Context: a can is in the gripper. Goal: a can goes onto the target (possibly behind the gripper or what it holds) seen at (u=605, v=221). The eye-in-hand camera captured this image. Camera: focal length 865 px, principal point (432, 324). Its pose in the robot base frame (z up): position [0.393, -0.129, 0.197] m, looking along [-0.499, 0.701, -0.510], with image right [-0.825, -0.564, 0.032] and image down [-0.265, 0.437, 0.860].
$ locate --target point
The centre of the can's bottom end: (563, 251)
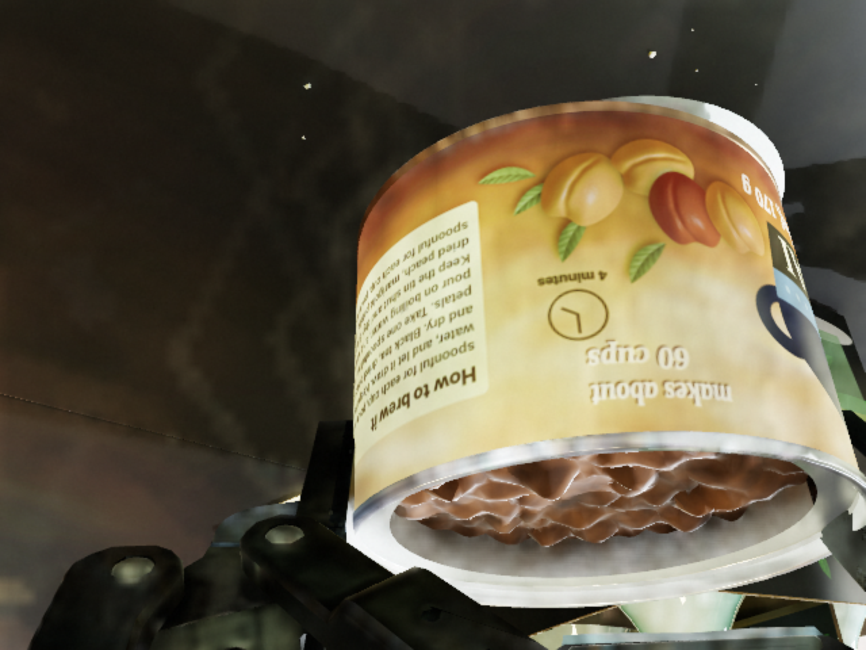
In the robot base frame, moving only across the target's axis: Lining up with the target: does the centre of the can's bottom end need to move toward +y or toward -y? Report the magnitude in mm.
5 mm -y

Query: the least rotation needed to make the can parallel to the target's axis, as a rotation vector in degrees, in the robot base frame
[0, -1, 0]

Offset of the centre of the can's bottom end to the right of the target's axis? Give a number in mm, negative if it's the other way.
-9

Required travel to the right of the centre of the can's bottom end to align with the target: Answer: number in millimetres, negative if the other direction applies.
9

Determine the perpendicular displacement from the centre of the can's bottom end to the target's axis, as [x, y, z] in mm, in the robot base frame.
[-7.9, -5.4, 0.0]

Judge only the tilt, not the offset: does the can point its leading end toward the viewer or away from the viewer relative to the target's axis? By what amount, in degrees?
0°

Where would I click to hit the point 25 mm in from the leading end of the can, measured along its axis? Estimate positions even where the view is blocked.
(576, 358)

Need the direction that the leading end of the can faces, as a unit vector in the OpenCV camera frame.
[-0.02, -0.86, 0.52]

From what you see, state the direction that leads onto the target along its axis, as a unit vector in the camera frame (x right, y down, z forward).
[-0.03, -0.86, 0.51]

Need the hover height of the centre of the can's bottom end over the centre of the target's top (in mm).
7

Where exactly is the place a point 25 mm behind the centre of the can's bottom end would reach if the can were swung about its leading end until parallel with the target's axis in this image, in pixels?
(577, 358)

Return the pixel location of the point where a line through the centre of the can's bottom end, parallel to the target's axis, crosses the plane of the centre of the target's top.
(559, 223)
